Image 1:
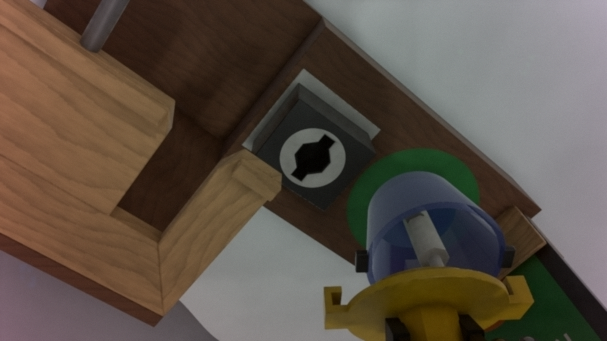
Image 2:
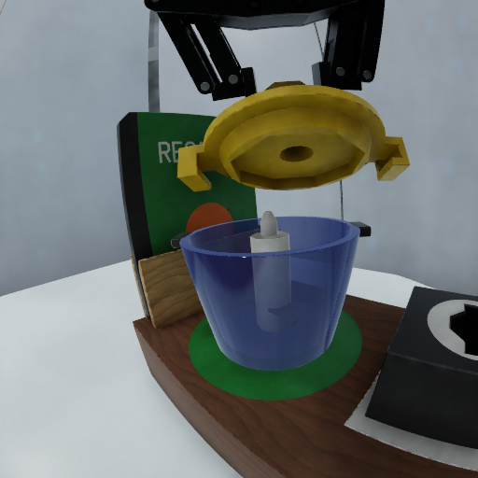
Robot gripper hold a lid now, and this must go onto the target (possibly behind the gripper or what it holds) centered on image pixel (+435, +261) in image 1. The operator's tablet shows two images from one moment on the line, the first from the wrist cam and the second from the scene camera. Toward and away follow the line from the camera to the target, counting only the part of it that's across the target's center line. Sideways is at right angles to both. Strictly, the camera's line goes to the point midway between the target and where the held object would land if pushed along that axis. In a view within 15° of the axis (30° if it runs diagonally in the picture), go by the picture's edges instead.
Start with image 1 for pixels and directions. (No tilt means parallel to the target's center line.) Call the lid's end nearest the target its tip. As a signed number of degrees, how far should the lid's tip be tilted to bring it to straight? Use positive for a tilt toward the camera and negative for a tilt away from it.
-19°
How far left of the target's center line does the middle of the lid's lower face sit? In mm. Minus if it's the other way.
11
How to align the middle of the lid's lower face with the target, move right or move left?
Right
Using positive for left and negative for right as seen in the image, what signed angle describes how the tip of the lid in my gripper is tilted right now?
-7°
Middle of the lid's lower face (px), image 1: (419, 290)
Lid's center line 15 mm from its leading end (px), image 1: (427, 322)
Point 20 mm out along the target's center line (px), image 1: (447, 290)
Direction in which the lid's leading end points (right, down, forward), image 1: [-0.03, -0.74, 0.67]
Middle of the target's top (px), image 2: (269, 229)
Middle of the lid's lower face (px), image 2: (299, 175)
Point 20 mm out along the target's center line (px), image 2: (265, 176)
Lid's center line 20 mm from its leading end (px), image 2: (292, 129)
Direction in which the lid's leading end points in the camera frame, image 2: [0.04, 0.99, -0.14]
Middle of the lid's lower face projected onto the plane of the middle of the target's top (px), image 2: (302, 227)
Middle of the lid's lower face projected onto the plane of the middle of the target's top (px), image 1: (409, 261)
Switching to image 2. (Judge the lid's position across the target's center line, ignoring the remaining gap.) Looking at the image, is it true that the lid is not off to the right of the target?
No
